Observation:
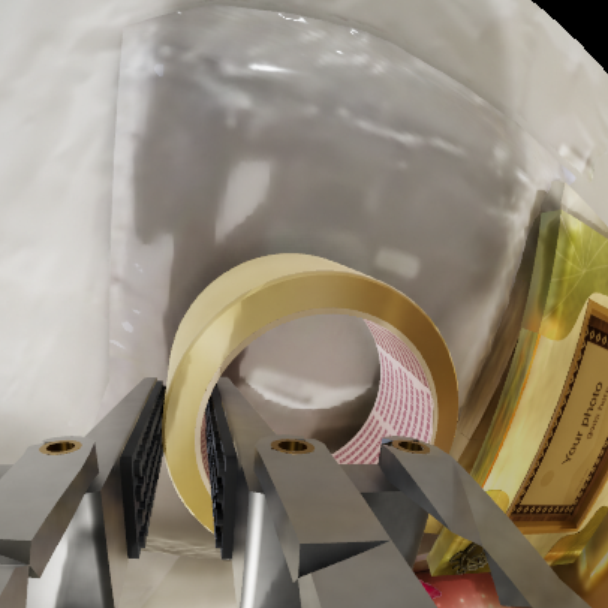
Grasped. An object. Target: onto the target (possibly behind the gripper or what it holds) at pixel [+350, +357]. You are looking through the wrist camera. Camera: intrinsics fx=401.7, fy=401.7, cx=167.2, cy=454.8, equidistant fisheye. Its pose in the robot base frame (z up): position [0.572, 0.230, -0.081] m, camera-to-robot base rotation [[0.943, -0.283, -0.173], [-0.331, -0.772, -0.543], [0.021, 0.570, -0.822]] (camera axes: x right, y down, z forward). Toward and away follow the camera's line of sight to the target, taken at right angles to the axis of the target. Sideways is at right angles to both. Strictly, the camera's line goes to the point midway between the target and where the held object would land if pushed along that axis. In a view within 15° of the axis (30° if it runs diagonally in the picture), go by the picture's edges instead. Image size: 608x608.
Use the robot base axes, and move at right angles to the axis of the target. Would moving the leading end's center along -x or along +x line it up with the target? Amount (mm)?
+x, 28.4 mm
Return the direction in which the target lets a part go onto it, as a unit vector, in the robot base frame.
[0.00, 0.00, -1.00]
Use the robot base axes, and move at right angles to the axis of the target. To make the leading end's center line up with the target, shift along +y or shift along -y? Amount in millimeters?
-y, 0.5 mm
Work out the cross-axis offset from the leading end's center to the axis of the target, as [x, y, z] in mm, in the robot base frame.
[28.4, -0.5, 0.0]
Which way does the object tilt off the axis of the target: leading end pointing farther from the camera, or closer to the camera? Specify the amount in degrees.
farther, 5°
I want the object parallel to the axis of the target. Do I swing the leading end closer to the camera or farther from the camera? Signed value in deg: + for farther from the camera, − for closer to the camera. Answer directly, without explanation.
-5
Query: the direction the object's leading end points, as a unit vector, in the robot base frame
[0.04, -0.07, -1.00]
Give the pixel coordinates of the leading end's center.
[294, 383]
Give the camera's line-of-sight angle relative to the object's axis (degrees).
26°
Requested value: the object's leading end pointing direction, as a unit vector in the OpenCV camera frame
[0.04, -0.53, 0.85]
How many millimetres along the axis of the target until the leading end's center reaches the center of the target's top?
8.7 mm
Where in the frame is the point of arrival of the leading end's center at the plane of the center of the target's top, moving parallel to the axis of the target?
[287, 374]
